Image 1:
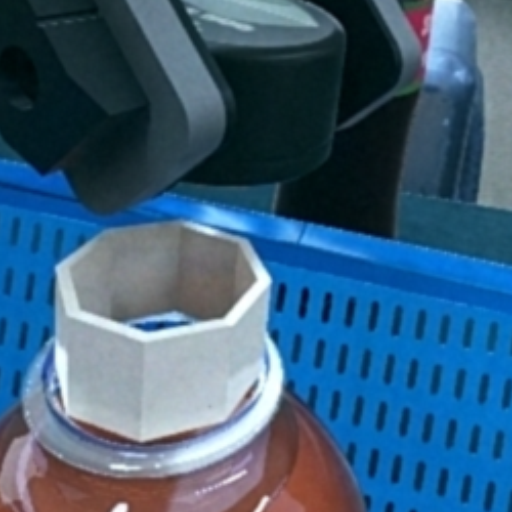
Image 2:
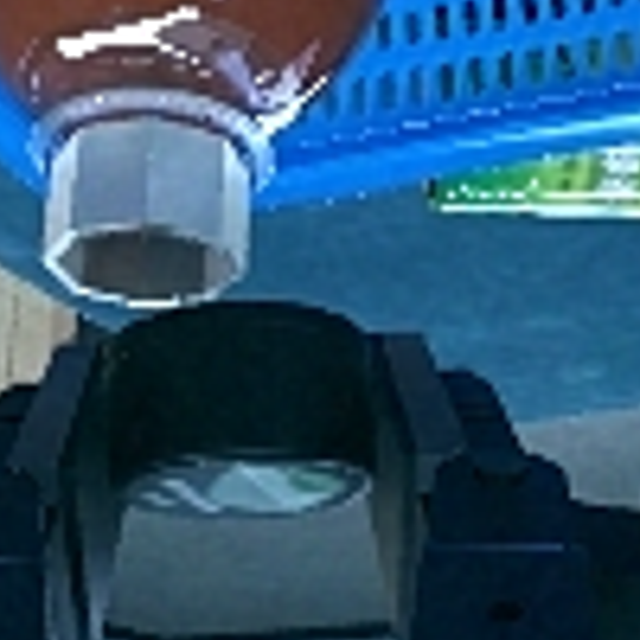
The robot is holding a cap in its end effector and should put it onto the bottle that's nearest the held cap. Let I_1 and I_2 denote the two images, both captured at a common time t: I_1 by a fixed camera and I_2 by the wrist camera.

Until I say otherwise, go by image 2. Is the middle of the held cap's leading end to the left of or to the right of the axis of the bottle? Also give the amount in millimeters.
right, 11.7 mm
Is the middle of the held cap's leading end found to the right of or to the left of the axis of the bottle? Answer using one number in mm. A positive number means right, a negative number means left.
+11.7
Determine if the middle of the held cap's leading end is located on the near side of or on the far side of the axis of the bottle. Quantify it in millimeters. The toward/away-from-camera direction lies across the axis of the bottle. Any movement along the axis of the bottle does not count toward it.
near side, 6.7 mm
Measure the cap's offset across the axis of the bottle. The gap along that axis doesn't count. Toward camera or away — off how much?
6.7 mm toward the camera.
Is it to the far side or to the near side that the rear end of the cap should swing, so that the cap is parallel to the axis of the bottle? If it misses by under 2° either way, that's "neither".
neither
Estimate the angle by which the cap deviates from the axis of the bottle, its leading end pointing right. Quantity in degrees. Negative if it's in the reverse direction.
-4
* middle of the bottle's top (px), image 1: (166, 274)
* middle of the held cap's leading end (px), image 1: (213, 134)
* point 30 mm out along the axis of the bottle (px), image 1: (178, 43)
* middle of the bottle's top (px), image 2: (143, 267)
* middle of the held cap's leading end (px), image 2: (237, 349)
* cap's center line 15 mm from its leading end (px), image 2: (242, 475)
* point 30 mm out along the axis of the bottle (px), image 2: (129, 503)
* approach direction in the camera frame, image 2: [0.01, -0.93, 0.37]
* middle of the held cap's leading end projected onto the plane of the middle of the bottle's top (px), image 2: (241, 249)
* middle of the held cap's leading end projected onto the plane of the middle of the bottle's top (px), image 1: (207, 219)
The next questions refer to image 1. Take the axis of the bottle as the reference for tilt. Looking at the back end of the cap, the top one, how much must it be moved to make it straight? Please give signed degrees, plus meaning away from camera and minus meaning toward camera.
-2°
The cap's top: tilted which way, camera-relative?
Away from the camera.
